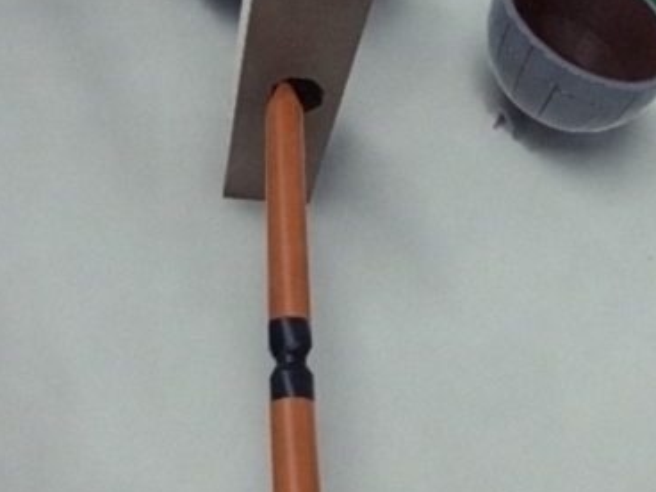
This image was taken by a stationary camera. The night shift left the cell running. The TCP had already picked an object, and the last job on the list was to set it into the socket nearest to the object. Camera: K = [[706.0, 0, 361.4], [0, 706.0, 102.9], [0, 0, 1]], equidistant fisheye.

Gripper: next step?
Shift the object 2.6 mm right and 5.6 mm away from the camera. Then slide it straight in.
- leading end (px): [284, 86]
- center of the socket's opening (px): [297, 96]
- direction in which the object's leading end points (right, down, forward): [-0.08, -0.77, 0.63]
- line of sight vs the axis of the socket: 49 degrees
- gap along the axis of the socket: 2.6 mm
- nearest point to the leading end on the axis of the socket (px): [297, 105]
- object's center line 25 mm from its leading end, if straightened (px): [284, 195]
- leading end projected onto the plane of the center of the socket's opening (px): [284, 77]
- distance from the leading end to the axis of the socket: 6.2 mm
